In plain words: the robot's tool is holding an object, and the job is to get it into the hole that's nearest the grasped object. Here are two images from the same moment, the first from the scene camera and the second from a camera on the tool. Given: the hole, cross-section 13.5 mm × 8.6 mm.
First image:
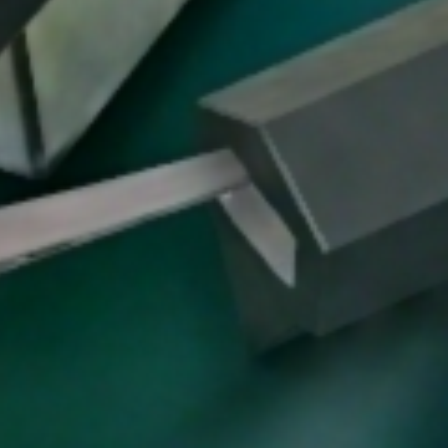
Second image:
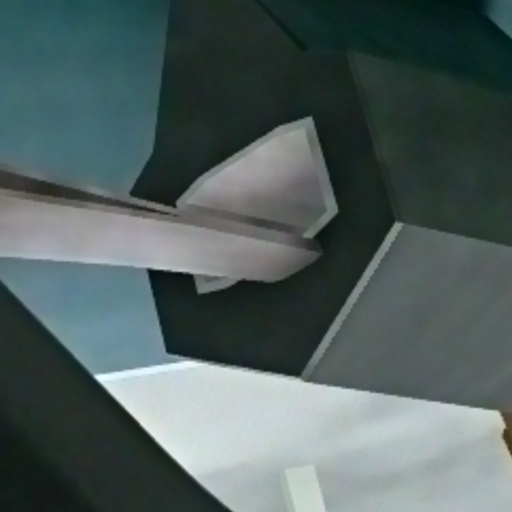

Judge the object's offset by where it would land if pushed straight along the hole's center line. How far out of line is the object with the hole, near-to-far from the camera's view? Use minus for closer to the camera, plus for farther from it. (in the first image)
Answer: -3.2 mm
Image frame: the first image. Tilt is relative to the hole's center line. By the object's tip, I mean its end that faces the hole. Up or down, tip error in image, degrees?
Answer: Down 7.0°
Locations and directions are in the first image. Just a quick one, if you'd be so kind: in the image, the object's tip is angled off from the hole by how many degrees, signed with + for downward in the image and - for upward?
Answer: +7.0°
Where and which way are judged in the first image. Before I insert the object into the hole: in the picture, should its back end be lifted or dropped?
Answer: Dropped
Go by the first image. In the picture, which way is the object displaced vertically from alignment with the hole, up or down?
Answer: Up
